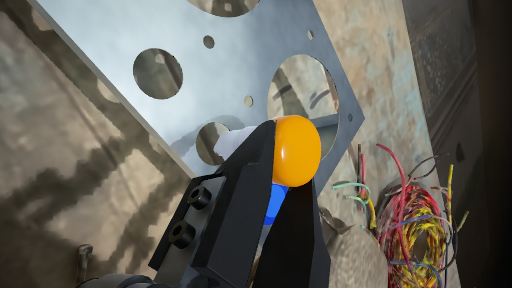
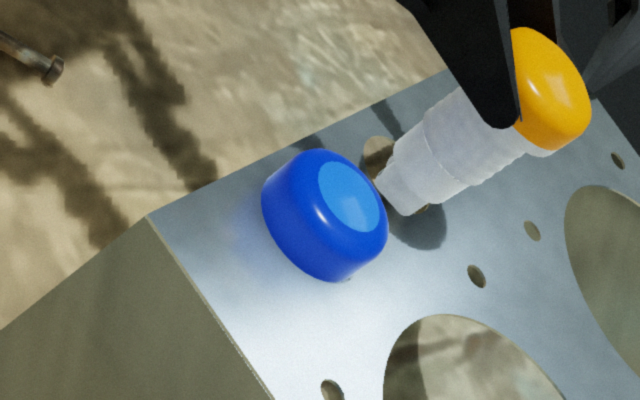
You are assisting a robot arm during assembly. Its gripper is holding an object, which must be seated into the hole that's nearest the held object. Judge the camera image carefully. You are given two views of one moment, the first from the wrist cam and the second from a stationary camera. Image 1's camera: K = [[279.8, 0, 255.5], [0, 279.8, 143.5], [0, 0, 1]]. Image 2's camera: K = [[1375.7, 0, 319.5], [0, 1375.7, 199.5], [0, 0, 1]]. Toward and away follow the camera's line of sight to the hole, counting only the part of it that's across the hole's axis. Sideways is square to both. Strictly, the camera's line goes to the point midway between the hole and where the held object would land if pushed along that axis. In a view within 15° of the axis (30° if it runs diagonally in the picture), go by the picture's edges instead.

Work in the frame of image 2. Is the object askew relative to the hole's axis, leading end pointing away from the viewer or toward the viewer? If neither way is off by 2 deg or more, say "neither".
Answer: neither

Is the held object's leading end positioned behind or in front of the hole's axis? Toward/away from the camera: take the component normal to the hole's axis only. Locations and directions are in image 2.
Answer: In front

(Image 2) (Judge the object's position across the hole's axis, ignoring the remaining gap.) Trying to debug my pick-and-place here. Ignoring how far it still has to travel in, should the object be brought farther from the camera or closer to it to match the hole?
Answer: Farther

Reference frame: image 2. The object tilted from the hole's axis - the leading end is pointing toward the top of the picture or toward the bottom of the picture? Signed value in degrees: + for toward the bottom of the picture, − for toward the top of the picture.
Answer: -1

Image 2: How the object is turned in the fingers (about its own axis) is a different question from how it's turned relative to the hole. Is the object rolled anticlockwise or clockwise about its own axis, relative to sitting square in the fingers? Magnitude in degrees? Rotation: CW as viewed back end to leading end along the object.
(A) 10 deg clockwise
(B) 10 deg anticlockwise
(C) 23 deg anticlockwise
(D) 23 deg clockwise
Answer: B

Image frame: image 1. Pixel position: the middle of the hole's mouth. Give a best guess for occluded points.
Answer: [215, 143]

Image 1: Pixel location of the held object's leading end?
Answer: [225, 148]

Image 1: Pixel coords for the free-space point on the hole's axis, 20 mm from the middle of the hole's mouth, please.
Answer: [240, 144]

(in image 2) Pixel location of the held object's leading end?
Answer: [394, 189]

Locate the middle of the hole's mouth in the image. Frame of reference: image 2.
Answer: [397, 174]

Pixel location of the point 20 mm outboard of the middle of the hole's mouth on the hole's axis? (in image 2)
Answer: [457, 129]

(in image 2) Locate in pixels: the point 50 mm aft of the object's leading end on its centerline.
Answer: [557, 72]

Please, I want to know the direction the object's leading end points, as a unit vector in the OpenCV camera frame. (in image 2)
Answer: [-0.66, 0.49, 0.57]

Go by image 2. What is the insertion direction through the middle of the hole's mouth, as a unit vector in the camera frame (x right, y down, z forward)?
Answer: [-0.65, 0.51, 0.57]

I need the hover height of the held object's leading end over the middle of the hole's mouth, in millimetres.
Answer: 0.4 mm

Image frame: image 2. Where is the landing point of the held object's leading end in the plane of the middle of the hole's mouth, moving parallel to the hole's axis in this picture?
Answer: [393, 190]

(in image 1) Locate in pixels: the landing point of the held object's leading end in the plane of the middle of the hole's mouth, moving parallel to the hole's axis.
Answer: [225, 148]

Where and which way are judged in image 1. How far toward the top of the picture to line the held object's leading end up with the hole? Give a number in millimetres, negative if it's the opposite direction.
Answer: 1.8
